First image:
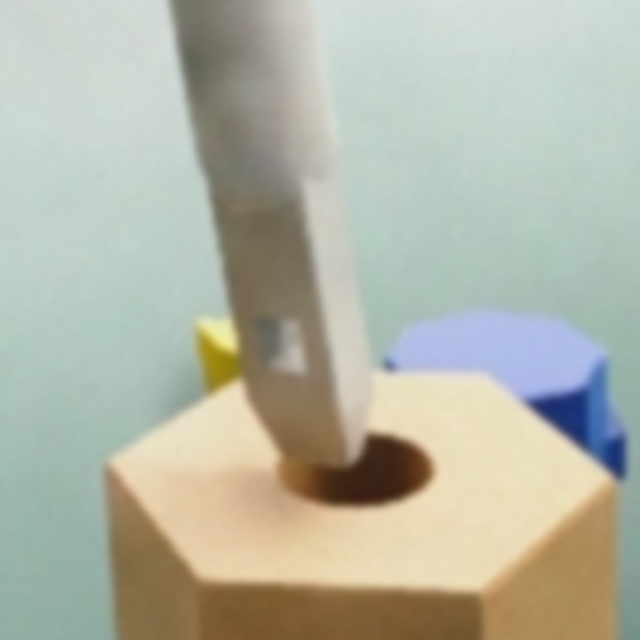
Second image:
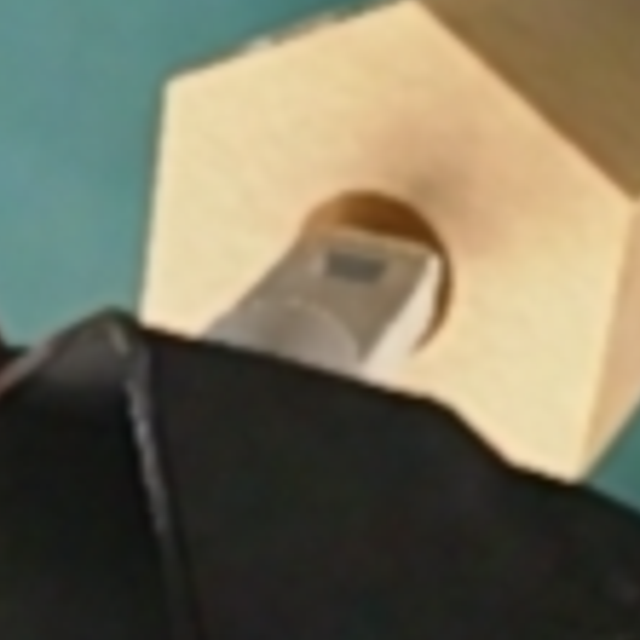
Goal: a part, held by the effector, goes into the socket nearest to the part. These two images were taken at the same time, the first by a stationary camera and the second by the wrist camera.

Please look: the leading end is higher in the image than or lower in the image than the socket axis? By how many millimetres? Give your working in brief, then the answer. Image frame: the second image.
Leading end at [385, 252], socket at [370, 276]
Gap along the axis ≈ 1.4 mm
Pushed straight in, it lands at [393, 246]
Its miss has a component of 33.1 px up in the image
Scale that way ≈ 14.77 px/mm
Offset = 33.1 / 14.77 = 2.2 mm
So: Higher, 2.2 mm
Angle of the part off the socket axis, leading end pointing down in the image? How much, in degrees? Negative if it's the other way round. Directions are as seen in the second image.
0
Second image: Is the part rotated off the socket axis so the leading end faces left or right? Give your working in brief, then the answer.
Leading end at [385, 252]
10 mm back along its center line: [343, 306]
If it were straight, that would be at [318, 301]
The difference has a component of 23.8 px right
At about 15.9 px/mm, that's 23.8 / 15.9 = 1.5 mm
Its back end leans asin(1.5 / 10) = 9° that way, so its leading end points left
So: Left
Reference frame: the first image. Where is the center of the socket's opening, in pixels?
[354, 468]
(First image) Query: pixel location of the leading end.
[321, 459]
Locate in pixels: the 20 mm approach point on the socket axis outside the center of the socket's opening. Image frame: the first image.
[346, 211]
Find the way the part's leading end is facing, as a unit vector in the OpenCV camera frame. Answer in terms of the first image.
[0.18, 0.97, 0.19]
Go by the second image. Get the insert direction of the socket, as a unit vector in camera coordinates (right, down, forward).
[0.50, -0.17, 0.85]
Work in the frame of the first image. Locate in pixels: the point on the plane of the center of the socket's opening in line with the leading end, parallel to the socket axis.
[321, 476]
